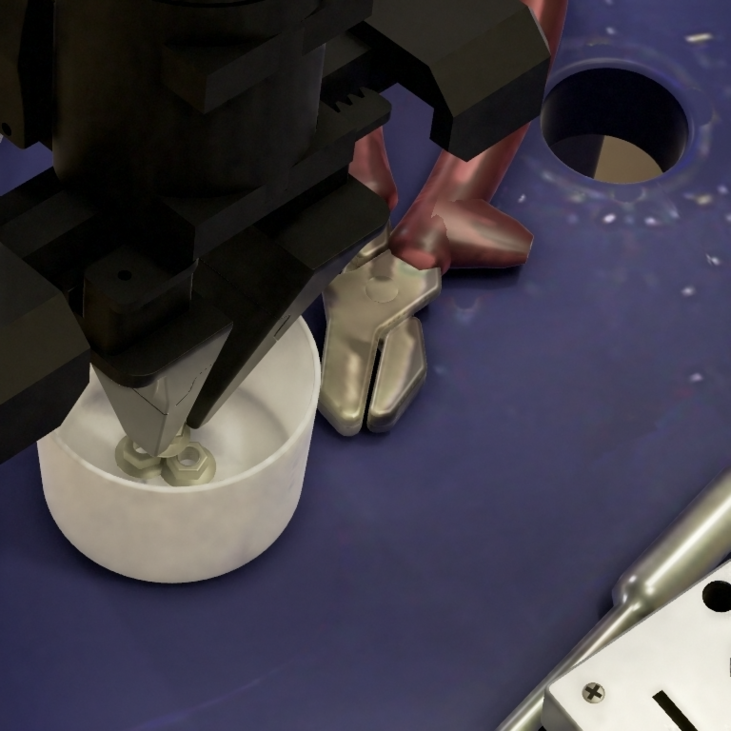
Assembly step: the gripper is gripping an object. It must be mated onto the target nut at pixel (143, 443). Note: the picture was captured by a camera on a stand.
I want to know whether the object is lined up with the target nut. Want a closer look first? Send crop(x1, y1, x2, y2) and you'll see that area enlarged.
crop(90, 360, 230, 500)
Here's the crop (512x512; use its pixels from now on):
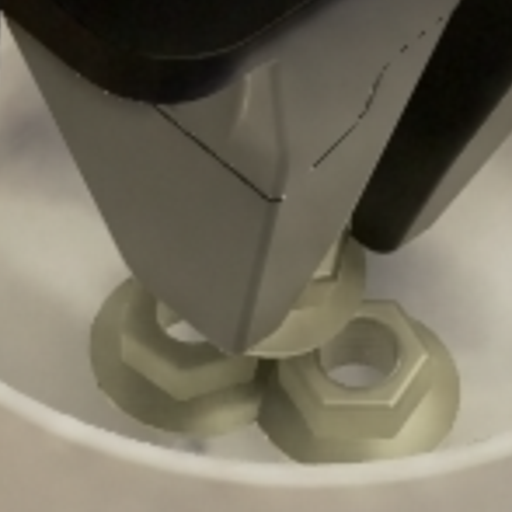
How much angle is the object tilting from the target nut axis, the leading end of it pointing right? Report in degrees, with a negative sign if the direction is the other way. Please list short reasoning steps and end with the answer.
Leading end at (261, 264)
10 mm back along its center line: (299, 193)
If it were straight, that would be at (264, 180)
The difference has a component of 35.7 px right
At about 15.33 px/mm, that's 35.7 / 15.33 = 2.3 mm
Its tail end leans asin(2.3 / 10) = 13° that way, so its leading end points left
Answer: -13
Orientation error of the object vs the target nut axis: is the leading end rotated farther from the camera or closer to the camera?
Farther
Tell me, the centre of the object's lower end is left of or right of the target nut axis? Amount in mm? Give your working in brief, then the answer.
Leading end at (261, 264), target nut at (195, 307)
Gap along the axis ≈ 4.3 mm
Pushed straight on, it lands at (260, 300)
Its miss has a component of 65.2 px right
Scale that way ≈ 15.08 px/mm
Offset = 65.2 / 15.08 = 4.3 mm
Answer: Right, 4.3 mm
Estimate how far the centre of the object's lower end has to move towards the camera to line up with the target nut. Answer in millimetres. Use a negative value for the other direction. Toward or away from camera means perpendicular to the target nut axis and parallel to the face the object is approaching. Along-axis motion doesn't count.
0.6
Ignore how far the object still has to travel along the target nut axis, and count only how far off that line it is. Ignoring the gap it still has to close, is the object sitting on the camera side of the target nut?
No
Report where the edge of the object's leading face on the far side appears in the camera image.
(265, 173)
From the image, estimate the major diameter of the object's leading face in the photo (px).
212 px
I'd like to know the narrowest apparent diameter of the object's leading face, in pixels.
178 px
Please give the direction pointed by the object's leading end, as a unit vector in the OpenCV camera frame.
[-0.31, 0.49, 0.82]
